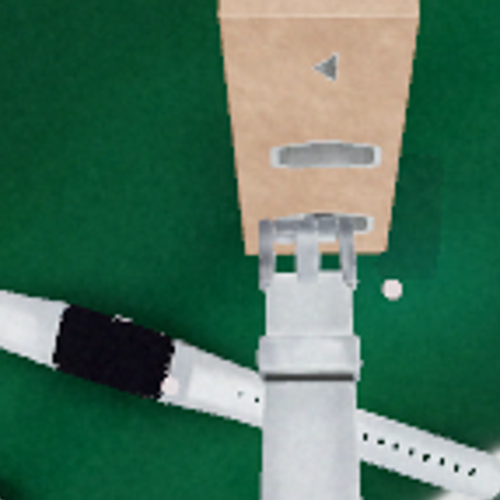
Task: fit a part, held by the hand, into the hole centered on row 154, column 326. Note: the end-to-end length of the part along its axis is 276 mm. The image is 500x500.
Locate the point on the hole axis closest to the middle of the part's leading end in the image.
(330, 255)

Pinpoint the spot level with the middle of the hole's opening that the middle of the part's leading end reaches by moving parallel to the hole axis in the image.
(303, 113)

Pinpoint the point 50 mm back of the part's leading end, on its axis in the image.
(304, 420)

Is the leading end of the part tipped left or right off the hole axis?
right

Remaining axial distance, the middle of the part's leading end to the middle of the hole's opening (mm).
31 mm

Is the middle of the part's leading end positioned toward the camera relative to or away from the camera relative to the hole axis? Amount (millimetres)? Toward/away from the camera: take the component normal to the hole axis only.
toward, 11 mm

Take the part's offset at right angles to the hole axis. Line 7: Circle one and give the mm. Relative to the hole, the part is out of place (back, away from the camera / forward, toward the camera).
Forward, toward the camera, 11 mm

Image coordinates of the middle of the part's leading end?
(306, 218)
